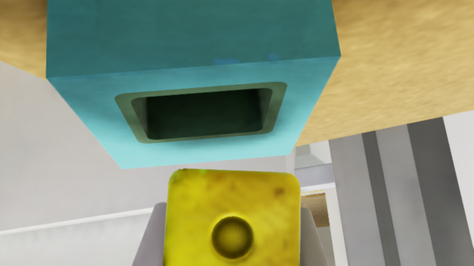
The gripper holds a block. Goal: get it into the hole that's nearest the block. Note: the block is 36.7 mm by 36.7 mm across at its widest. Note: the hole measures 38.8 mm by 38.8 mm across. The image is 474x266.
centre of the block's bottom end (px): (234, 176)
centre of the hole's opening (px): (204, 116)
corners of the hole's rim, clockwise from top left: (128, 98), (274, 87), (262, 131), (148, 140)
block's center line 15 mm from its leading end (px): (232, 226)
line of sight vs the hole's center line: 70°
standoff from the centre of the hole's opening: 17.8 mm
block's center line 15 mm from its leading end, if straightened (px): (239, 225)
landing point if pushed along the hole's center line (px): (229, 122)
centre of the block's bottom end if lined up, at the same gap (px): (208, 173)
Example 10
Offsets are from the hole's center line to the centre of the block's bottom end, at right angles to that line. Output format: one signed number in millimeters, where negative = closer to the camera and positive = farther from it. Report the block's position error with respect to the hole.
7.6
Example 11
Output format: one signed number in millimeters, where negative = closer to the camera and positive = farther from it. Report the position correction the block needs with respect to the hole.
-7.6
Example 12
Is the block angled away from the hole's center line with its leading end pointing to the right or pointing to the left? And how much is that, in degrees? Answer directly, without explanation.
right, 8°
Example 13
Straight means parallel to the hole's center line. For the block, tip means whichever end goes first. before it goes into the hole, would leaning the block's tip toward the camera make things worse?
yes
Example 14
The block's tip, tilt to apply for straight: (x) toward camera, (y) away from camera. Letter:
y
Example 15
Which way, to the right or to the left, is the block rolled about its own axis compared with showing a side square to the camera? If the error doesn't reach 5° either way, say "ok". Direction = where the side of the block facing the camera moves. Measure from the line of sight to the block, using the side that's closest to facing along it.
ok
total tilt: 9°
